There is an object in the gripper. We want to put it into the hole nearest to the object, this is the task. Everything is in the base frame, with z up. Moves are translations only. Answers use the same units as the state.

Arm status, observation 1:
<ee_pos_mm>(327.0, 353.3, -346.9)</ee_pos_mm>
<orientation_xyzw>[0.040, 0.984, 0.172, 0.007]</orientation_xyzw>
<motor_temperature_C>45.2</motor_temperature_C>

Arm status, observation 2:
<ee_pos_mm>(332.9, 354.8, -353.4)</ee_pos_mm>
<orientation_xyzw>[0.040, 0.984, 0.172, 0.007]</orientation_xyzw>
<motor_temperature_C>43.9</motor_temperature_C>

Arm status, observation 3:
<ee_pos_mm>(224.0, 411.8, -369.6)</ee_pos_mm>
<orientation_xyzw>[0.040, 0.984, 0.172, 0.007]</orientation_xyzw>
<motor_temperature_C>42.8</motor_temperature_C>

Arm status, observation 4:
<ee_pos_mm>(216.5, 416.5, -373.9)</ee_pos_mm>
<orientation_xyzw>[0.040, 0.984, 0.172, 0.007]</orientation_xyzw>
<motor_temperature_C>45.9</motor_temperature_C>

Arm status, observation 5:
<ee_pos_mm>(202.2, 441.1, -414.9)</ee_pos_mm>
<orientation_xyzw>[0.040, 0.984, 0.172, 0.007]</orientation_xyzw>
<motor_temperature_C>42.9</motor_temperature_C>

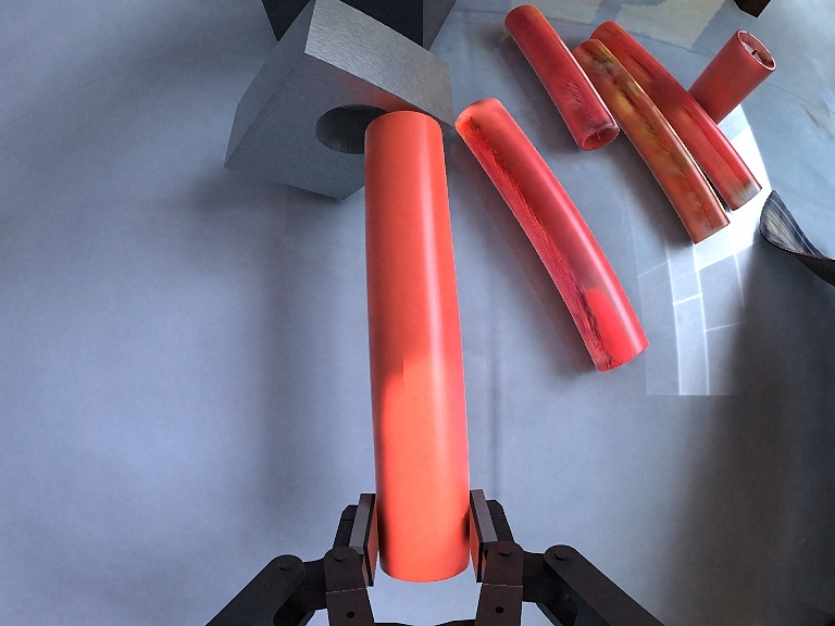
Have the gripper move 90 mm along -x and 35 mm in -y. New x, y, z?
(112.2, 406.1, -414.9)
